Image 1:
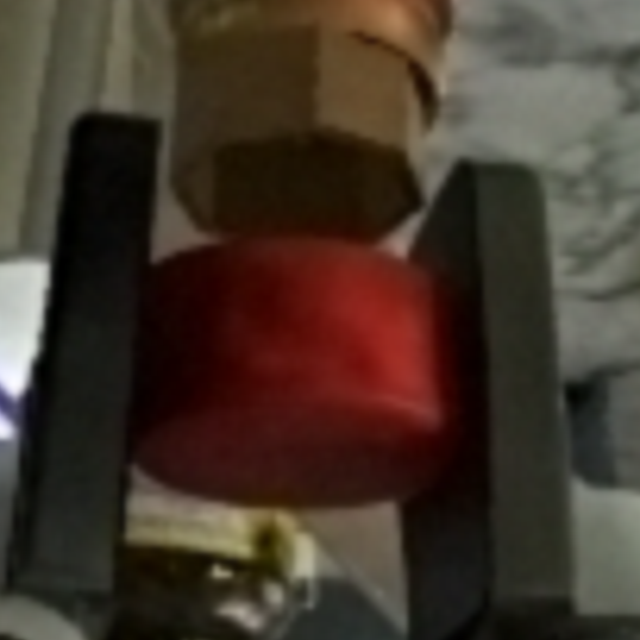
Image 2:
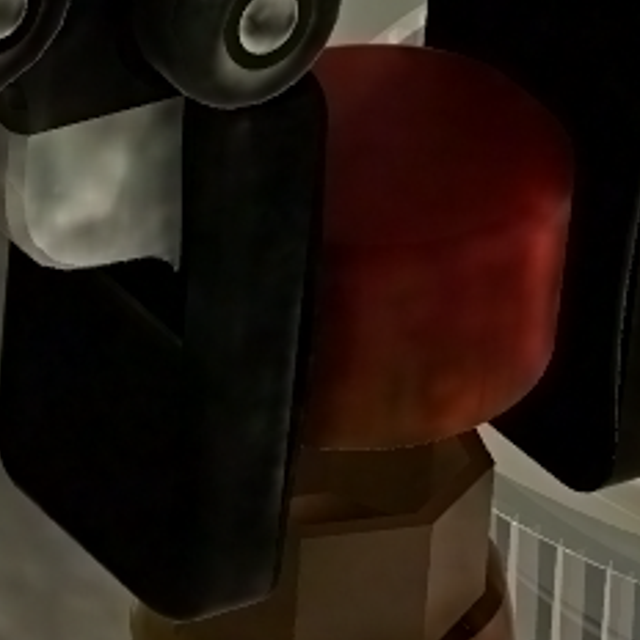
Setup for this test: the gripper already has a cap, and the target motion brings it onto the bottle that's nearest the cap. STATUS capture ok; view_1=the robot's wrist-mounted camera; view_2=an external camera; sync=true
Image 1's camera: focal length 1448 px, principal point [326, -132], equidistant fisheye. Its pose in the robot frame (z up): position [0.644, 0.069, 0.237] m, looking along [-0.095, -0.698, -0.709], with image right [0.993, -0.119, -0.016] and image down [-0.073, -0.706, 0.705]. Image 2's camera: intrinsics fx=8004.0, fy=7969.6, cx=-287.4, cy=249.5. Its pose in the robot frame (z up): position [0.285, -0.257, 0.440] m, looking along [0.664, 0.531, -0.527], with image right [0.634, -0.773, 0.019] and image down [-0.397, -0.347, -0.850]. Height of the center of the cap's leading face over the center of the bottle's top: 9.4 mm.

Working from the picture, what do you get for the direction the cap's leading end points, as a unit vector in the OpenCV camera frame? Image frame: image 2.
[-0.01, 0.85, 0.53]

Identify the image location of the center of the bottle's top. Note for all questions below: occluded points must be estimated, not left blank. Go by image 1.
[296, 194]

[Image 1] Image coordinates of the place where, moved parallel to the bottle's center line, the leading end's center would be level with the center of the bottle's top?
[289, 211]

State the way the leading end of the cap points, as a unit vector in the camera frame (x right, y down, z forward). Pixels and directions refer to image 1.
[0.03, -0.70, 0.71]

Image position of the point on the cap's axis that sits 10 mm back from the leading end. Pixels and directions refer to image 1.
[280, 425]

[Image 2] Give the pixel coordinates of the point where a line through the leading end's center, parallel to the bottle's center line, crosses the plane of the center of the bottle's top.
[345, 465]

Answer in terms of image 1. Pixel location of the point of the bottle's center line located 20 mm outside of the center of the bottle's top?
[288, 419]

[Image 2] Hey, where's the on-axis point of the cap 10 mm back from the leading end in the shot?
[363, 194]

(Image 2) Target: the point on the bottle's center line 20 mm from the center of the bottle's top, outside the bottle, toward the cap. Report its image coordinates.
[339, 165]

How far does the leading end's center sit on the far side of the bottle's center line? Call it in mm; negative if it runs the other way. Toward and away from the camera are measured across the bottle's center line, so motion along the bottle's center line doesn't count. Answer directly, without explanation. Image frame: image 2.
-2.1

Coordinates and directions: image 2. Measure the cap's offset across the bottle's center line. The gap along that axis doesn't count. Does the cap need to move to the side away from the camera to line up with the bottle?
Yes

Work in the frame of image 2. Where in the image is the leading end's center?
[355, 335]

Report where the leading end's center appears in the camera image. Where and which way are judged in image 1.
[286, 311]

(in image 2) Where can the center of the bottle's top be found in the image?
[320, 444]

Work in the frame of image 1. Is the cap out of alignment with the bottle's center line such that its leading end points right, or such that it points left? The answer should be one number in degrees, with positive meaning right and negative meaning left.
1

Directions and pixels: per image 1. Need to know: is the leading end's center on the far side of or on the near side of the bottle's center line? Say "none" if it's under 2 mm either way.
Far side

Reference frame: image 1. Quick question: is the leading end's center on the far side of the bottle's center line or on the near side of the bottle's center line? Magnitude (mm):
Far side, 2.7 mm
